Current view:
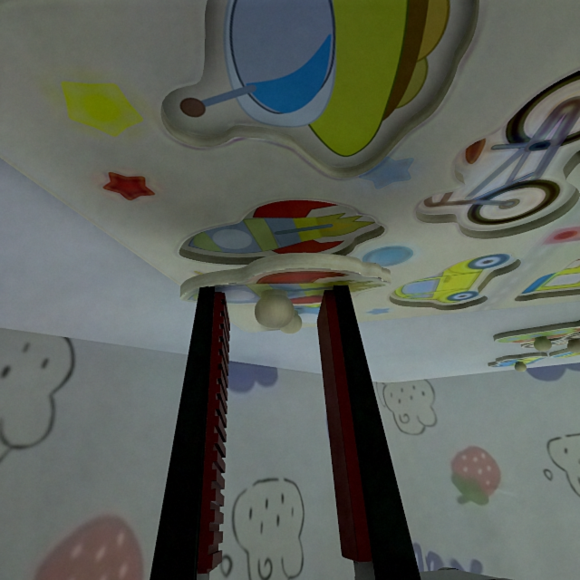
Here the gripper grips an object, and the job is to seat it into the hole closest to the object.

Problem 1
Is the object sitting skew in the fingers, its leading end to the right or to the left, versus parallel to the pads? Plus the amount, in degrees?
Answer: 0 degrees
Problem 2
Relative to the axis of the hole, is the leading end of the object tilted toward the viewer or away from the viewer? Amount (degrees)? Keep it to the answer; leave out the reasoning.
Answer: 5 degrees toward
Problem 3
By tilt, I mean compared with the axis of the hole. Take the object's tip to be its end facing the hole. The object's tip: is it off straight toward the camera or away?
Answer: Toward, by 5°.
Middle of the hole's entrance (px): (279, 241)
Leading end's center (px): (282, 278)
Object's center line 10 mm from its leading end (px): (283, 307)
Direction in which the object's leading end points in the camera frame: [-0.03, -0.97, 0.26]
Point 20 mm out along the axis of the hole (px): (281, 296)
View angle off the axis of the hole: 63 degrees
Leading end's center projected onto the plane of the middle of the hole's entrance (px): (281, 241)
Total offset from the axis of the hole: 0.6 mm
